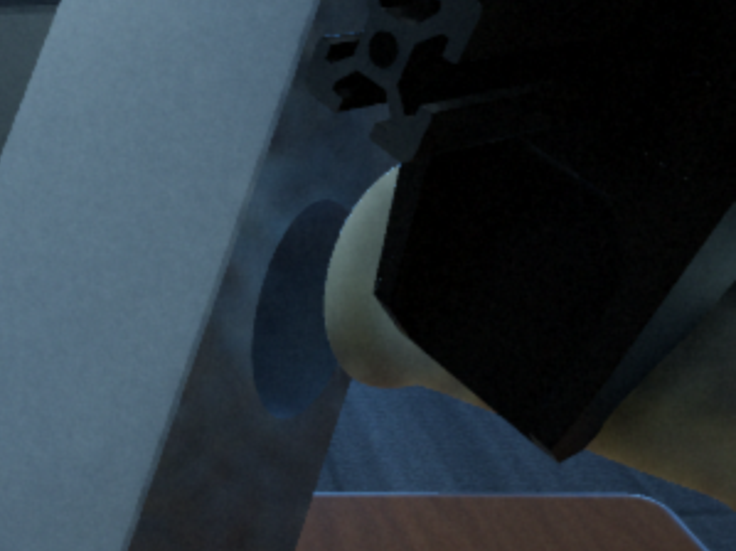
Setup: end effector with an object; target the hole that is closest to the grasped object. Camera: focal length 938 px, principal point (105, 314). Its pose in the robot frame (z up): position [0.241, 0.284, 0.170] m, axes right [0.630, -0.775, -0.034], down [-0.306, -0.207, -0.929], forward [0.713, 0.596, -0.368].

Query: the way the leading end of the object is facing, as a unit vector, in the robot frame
[0.29, 0.96, -0.03]
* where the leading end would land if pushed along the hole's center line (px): (313, 258)
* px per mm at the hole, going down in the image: 7.2
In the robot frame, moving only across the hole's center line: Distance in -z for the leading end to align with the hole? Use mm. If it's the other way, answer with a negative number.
7.6
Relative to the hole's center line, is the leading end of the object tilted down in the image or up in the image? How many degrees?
up, 4°
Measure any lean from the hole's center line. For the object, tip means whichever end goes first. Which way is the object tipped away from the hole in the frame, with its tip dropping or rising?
rising
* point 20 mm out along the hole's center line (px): (452, 343)
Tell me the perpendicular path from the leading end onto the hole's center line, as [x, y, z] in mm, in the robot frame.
[-0.4, 0.0, -7.6]
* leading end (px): (405, 275)
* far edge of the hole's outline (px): (353, 317)
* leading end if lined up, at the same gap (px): (399, 331)
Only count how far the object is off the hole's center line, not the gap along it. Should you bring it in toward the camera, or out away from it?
Out away from it
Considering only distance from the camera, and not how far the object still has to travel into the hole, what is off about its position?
It is too close to the camera
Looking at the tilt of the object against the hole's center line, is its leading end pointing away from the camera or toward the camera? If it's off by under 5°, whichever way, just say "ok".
away
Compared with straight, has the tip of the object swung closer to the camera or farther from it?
farther
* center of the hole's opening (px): (309, 310)
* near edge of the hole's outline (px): (257, 302)
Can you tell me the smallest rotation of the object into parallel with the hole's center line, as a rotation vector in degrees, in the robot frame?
[2, 0, 17]
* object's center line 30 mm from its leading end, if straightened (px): (669, 325)
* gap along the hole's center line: 13.0 mm
